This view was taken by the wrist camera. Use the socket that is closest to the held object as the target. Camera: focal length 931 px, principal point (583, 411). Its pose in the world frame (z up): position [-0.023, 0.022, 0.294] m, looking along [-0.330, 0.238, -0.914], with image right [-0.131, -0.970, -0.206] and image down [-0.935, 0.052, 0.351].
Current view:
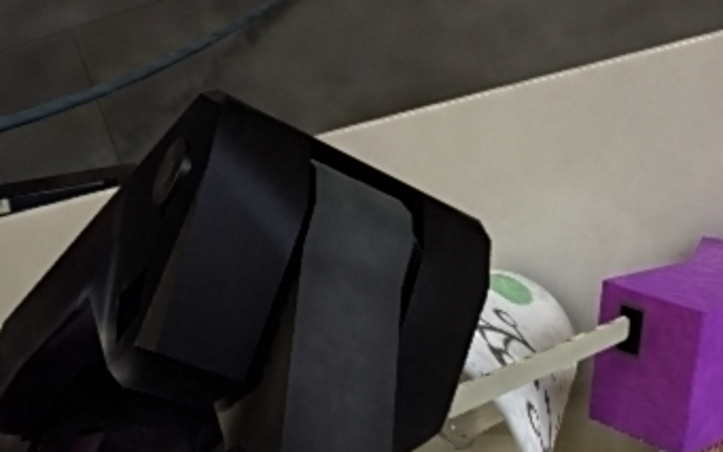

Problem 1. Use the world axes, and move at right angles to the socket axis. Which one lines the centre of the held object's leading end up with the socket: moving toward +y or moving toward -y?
+y
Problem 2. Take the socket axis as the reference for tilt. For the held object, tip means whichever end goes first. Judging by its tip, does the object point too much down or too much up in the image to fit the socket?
up
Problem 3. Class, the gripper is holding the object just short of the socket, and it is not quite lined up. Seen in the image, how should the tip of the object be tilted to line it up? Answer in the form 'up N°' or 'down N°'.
down 4.6°
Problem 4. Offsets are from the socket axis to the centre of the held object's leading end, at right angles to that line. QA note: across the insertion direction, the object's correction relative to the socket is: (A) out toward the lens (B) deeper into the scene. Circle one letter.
B
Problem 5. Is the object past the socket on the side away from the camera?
No
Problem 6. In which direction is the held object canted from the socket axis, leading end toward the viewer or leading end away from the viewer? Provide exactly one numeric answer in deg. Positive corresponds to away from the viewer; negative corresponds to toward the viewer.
2.1
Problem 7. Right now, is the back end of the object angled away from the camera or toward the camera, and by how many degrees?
Toward the camera, 2.1 degrees
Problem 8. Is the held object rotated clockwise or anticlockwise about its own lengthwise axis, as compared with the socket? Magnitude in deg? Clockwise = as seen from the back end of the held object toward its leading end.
Hard to tell from this view: somewhere between 10.0 deg clockwise and 18.0 deg anticlockwise. A closer look or another angle would help.
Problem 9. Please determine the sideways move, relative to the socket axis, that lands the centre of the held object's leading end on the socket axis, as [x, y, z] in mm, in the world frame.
[-2.2, 3.6, -1.7]
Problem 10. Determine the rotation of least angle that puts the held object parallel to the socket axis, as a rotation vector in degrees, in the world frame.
[-3, 4, -2]
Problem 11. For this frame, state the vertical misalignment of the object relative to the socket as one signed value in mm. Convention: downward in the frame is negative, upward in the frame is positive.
+1.1 mm
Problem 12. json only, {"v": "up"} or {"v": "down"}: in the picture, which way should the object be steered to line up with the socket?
{"v": "down"}
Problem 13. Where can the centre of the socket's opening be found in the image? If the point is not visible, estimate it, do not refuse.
(629, 330)
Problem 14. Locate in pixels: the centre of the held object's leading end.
(626, 326)
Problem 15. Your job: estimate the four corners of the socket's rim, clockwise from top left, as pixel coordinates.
(621, 304), (643, 311), (637, 356), (616, 348)
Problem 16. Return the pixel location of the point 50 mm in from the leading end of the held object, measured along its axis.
(491, 385)
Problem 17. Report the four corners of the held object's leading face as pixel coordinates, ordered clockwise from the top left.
(625, 315), (629, 316), (628, 338), (624, 337)
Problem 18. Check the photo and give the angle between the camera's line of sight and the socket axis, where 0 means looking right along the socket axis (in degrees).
39.8 deg
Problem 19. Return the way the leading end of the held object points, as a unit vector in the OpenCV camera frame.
[0.60, -0.31, 0.73]
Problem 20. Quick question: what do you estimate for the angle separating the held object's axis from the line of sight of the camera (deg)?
38.0 deg
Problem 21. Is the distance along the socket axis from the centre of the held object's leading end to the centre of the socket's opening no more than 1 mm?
no
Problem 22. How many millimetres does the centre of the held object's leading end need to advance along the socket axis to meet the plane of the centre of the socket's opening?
5.9 mm
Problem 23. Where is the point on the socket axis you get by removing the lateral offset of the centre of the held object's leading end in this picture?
(615, 334)
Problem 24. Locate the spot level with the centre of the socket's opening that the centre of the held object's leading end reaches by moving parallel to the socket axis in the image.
(641, 322)
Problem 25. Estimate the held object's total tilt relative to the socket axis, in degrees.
5.0 deg
